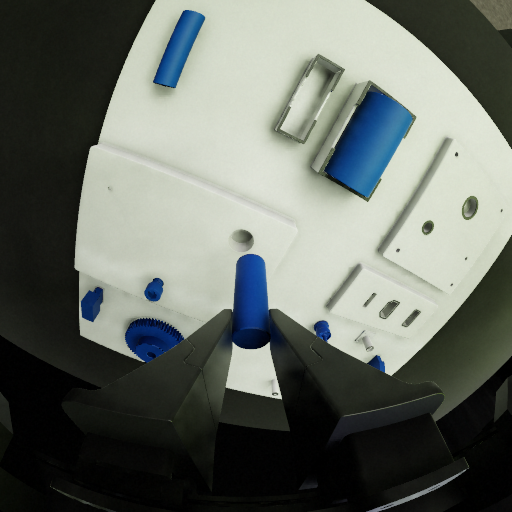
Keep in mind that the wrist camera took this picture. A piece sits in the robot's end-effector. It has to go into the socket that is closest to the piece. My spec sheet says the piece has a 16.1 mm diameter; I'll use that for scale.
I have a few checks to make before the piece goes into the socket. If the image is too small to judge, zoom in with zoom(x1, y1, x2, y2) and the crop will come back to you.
zoom(160, 200, 340, 380)
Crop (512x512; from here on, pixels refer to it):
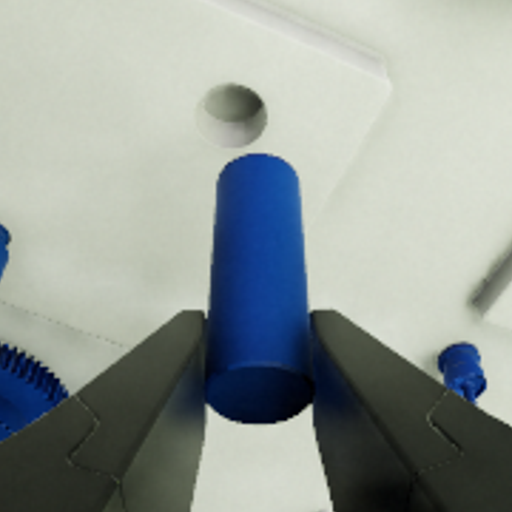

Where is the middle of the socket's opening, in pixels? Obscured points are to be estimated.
[230, 117]

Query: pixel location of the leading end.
[258, 185]

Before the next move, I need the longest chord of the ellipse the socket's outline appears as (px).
73

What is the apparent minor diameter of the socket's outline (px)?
64

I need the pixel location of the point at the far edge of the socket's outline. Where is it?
[229, 149]

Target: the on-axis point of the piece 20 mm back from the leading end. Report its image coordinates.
[258, 257]

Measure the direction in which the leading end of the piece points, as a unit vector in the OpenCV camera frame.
[-0.02, -0.59, 0.81]

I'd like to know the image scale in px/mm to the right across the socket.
4.3

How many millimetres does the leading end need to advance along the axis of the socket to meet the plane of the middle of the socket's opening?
32.3 mm

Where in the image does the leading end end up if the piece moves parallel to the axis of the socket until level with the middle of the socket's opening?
[258, 111]

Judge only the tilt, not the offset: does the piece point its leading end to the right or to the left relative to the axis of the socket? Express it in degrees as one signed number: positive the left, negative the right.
0

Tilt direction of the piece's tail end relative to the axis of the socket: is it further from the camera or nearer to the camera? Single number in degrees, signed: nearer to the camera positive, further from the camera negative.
-6

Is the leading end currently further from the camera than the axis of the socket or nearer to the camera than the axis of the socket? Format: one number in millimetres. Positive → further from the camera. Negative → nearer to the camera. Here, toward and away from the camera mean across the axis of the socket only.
-1.8

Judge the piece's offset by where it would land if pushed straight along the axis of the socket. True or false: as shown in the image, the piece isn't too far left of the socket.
True

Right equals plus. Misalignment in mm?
6.3 mm
